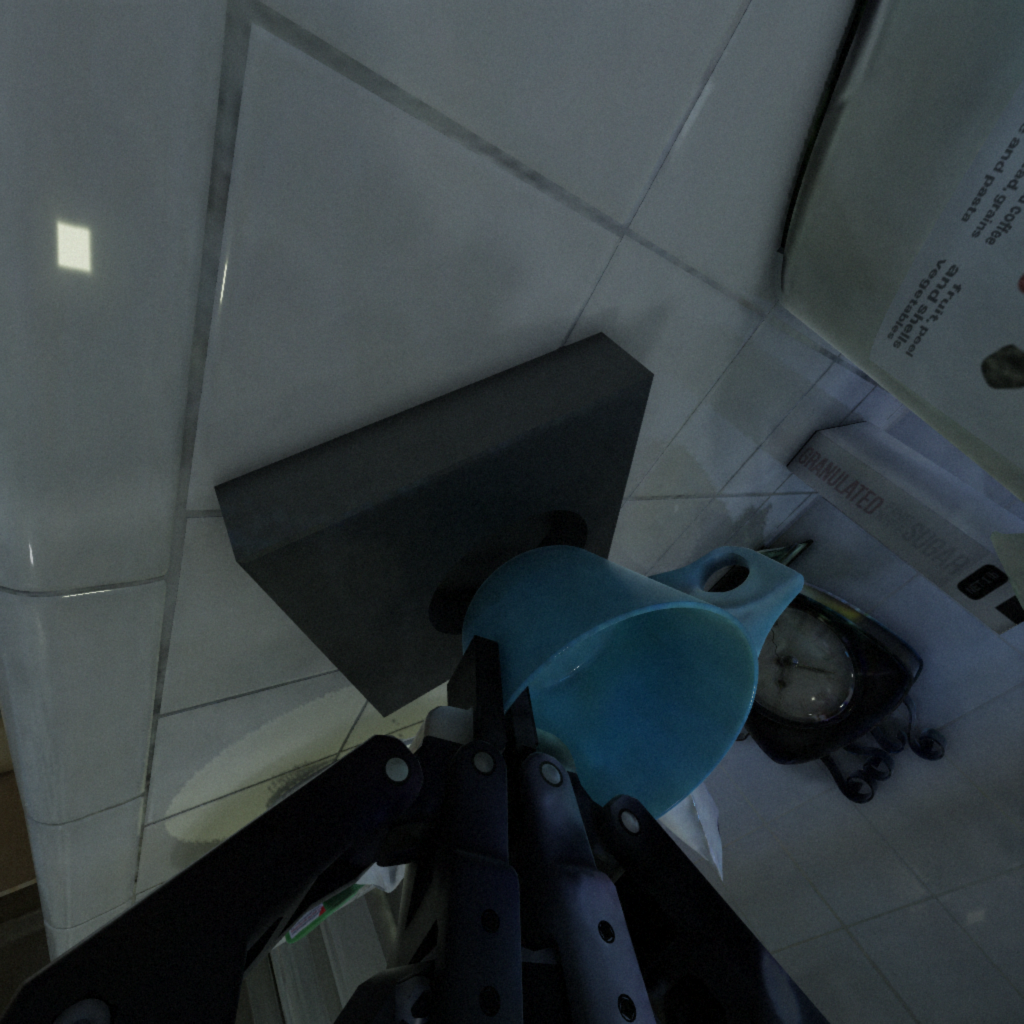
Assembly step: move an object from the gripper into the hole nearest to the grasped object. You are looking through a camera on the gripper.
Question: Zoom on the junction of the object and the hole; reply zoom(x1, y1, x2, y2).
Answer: zoom(380, 430, 750, 800)
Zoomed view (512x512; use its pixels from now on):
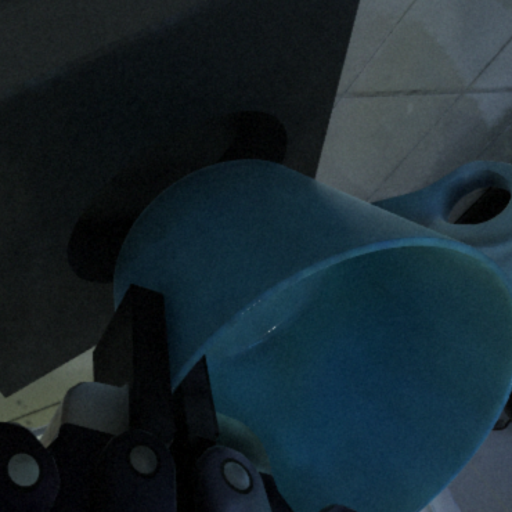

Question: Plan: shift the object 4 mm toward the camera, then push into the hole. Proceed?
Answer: No. Swing the object's rear end 26° away from the camera, pivoting on its leading end. Then make that move, and push it straight in.

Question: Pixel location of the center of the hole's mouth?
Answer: (183, 203)

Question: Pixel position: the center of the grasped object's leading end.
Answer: (220, 257)

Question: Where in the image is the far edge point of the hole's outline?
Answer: (210, 241)

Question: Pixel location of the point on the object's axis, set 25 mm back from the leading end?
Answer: (259, 311)

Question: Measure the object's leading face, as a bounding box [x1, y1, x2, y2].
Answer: [113, 157, 318, 346]

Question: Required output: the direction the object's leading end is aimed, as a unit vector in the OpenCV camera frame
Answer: [-0.36, -0.40, 0.84]

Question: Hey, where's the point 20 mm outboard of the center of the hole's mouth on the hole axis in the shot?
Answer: (218, 254)

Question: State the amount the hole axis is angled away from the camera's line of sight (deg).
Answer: 65

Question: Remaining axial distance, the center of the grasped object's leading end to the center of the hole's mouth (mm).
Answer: 20 mm

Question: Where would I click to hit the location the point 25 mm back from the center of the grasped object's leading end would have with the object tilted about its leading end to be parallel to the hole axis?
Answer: (269, 328)

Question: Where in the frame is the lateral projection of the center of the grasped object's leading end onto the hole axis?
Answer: (217, 253)

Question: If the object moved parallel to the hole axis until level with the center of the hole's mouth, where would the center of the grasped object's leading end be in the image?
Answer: (187, 207)
